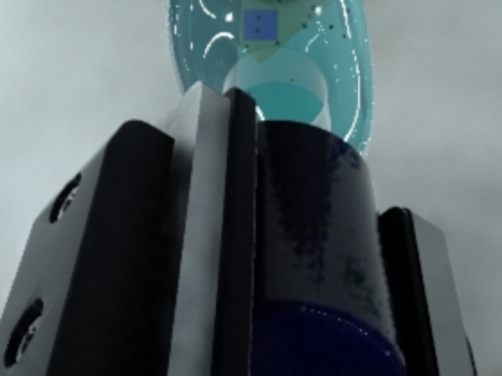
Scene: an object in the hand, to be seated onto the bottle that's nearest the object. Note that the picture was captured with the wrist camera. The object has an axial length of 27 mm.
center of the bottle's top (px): [274, 93]
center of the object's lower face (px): [275, 195]
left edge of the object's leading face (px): [177, 196]
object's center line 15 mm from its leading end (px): [276, 296]
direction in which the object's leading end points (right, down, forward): [0.00, -0.54, 0.84]
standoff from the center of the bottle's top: 23.7 mm
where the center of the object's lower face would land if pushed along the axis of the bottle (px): [274, 94]

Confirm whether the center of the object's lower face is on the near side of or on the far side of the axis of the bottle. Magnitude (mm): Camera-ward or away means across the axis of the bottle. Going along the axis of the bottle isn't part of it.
0.3 mm to the far side

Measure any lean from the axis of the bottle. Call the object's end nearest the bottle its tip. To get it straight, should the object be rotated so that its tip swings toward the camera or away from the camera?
Away from the camera

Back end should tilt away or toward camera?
toward

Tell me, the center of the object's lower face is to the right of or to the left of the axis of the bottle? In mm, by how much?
0.0 mm

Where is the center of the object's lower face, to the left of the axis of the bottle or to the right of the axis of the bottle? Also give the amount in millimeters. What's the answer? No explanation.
0.0 mm
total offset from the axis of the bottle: 0.3 mm
